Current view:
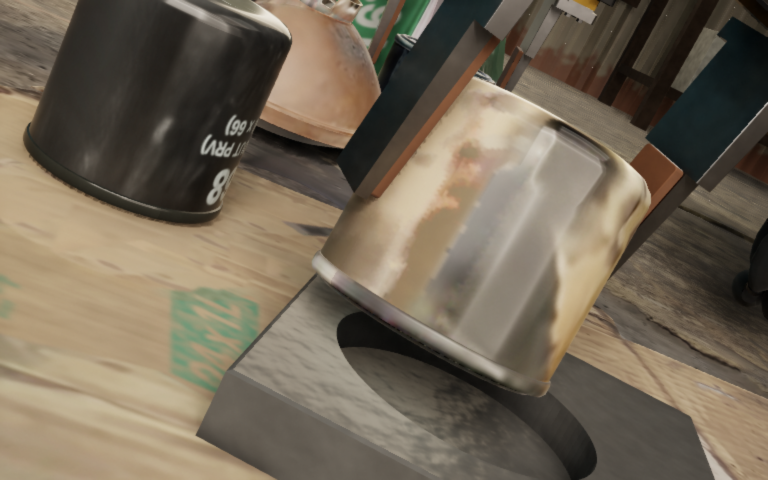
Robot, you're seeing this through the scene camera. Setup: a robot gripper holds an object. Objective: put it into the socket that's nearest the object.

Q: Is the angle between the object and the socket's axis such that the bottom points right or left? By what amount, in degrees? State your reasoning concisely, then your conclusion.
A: Bottom at (424, 332)
50 mm back along its center line: (521, 160)
If it were straight, that would be at (515, 158)
The difference has a component of 4.9 px right
At about 4.06 px/mm, that's 4.9 / 4.06 = 1.2 mm
Its rear end leans asin(1.2 / 50) = 1° that way, so its bottom points left
Answer: Left, 1 degree
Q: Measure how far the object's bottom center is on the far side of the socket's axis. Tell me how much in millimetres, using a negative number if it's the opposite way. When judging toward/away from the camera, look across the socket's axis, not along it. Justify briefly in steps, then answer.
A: Bottom at (424, 332), socket at (467, 388)
Gap along the axis ≈ 6.7 mm
Pushed straight in, it lands at (412, 354)
Its miss has a component of 3.4 px away from the camera
Scale that way ≈ 1.34 px/mm
Offset = 3.4 / 1.34 = 2.5 mm
Answer: 2.5
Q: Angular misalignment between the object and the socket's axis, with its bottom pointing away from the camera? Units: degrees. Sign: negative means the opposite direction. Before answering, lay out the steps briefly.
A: If it were straight, the object would be seen about 72° from end-on
It's seen about 84° from end-on
Its rear end leans 84 - 72 = 12° away from the camera, so its bottom points towards the camera
Answer: -12
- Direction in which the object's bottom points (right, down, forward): [-0.49, 0.87, 0.05]
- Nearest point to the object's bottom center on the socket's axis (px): (479, 366)
